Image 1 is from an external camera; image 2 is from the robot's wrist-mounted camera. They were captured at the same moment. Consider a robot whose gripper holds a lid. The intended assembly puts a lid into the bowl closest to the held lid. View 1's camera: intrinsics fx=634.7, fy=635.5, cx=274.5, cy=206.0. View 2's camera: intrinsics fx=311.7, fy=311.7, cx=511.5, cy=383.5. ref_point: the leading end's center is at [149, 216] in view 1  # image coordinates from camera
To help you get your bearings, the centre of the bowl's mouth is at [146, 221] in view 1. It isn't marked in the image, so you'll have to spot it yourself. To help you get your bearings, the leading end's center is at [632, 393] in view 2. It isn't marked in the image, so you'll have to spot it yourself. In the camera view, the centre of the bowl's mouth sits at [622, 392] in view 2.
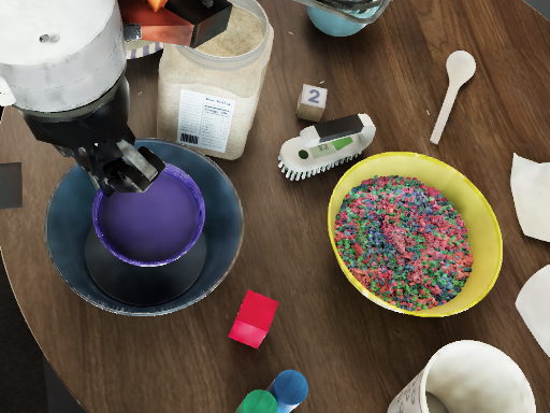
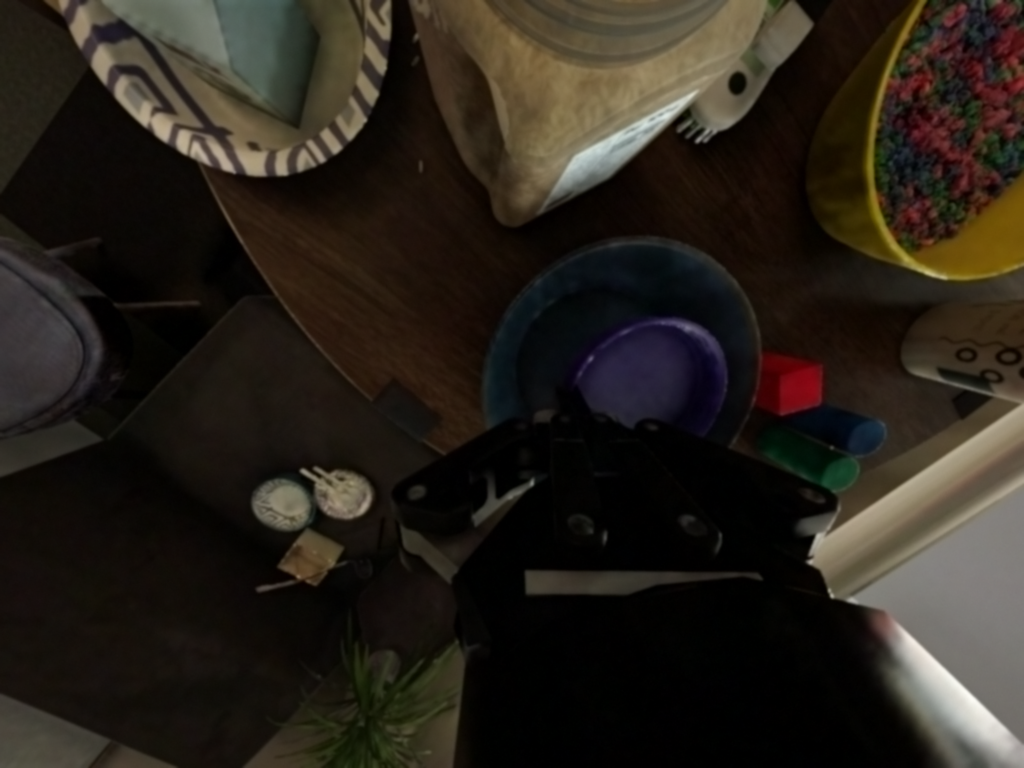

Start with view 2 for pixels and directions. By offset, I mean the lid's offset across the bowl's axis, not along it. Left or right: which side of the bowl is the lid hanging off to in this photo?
right
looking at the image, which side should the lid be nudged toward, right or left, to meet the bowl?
left
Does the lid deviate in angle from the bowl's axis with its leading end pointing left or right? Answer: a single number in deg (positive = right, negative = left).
-6
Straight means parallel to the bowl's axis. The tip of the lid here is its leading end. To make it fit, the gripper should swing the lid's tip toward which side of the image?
Right
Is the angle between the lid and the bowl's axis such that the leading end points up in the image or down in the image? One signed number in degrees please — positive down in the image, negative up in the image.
-6
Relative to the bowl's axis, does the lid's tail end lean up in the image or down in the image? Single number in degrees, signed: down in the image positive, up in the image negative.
6
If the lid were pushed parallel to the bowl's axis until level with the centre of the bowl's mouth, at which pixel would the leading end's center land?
[625, 389]
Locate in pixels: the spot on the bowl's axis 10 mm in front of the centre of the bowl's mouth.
[629, 397]
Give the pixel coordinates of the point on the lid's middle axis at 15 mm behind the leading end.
[647, 405]
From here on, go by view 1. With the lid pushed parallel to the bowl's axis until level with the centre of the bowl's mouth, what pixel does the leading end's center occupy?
[149, 221]
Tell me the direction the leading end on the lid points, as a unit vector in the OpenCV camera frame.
[-0.19, 0.32, 0.93]
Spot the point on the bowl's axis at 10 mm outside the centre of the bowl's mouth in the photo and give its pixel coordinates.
[146, 216]
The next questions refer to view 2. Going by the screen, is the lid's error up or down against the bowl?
The error is up on the screen.
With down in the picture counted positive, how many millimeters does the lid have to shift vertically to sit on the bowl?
1.8 mm
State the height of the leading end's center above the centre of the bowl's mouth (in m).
0.0091 m
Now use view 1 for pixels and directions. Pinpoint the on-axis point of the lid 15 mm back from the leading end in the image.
[149, 211]
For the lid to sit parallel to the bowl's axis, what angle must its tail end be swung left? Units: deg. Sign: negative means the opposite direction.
0
